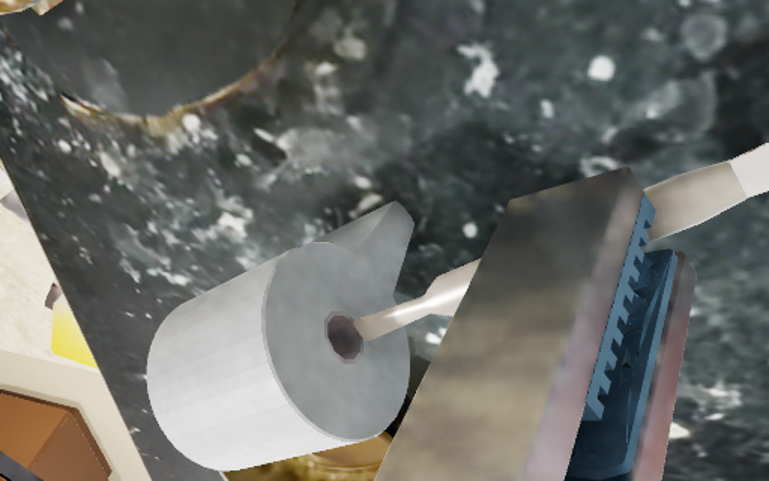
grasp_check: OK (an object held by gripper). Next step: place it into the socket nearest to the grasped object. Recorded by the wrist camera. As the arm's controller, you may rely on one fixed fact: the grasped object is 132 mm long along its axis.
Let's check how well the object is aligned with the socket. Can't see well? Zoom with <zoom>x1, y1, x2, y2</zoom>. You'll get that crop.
<zoom>290, 230, 480, 420</zoom>
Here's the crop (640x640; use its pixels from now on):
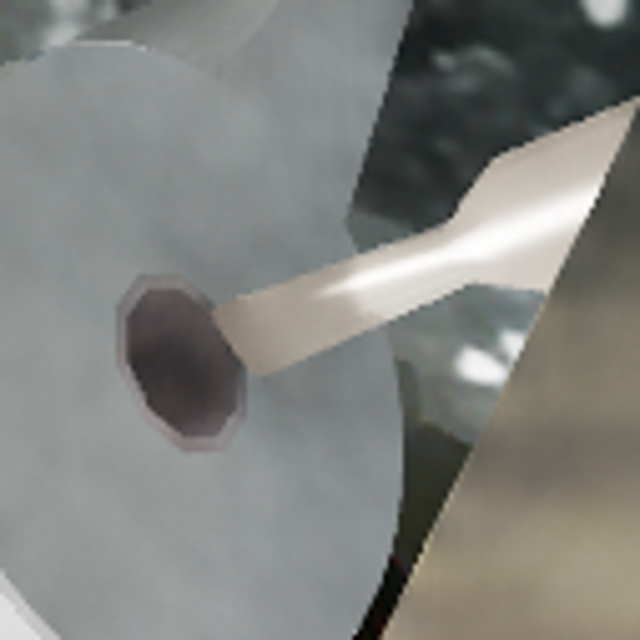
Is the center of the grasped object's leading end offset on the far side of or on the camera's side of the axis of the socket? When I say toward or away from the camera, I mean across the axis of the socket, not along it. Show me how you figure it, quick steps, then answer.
Leading end at (235, 343), socket at (182, 362)
Gap along the axis ≈ 3.5 mm
Pushed straight in, it lands at (197, 357)
Its miss has a component of 15.8 px away from the camera
Scale that way ≈ 10.31 px/mm
Offset = 15.8 / 10.31 = 1.5 mm
So: far side
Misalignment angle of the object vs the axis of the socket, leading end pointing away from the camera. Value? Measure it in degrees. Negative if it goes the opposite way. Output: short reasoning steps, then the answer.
Leading end at (235, 343)
20 mm back along its center line: (485, 241)
If it were straight, that would be at (473, 257)
The difference has a component of 18.9 px away from the camera
At about 9.49 px/mm, that's 18.9 / 9.49 = 2.0 mm
Its back end leans asin(2.0 / 20) = 6° that way, so its leading end points towards the camera
So: -6
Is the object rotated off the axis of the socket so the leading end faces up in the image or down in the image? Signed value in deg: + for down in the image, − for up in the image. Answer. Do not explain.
2
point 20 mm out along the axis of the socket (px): (414, 278)
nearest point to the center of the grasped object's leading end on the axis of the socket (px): (220, 348)
